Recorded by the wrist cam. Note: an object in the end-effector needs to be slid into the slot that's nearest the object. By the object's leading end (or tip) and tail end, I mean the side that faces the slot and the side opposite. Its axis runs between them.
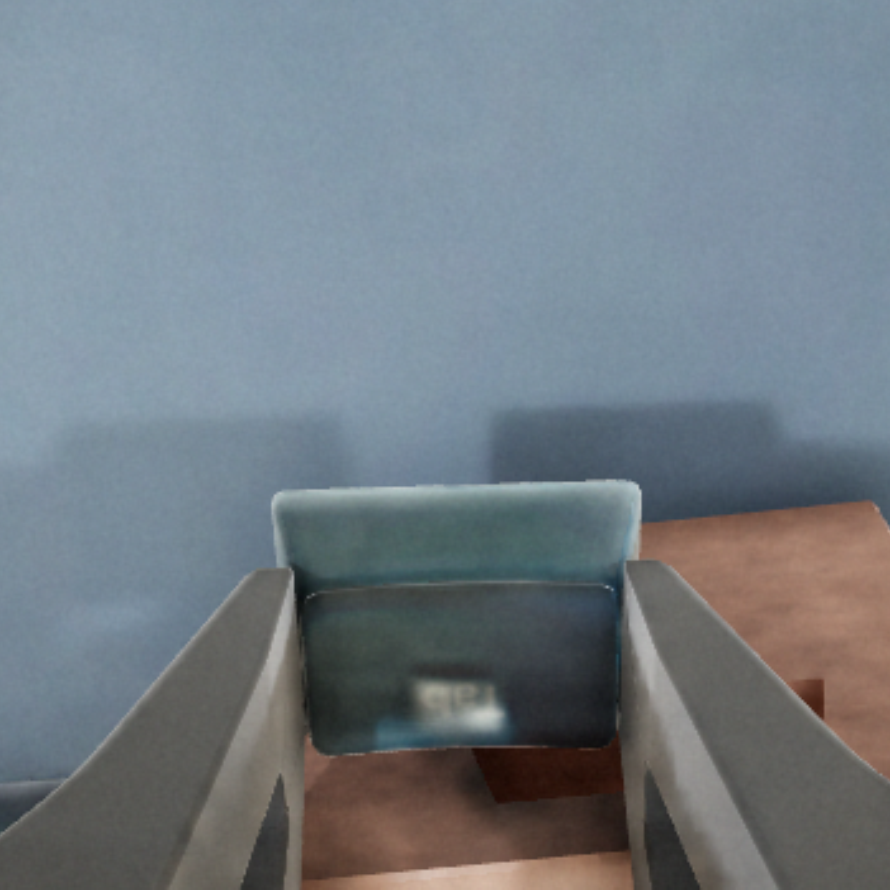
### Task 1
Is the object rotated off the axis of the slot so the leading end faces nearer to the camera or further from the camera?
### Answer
further
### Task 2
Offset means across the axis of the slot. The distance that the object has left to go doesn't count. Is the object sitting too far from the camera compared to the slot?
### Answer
No
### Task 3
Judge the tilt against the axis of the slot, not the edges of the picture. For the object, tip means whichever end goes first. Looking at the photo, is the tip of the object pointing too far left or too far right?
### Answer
It's pointing too far left.
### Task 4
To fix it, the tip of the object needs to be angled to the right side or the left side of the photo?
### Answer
It needs to be angled to the right side.
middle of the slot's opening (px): (648, 739)
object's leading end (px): (462, 719)
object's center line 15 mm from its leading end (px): (457, 548)
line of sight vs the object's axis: 54 degrees
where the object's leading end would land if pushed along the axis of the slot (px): (469, 772)
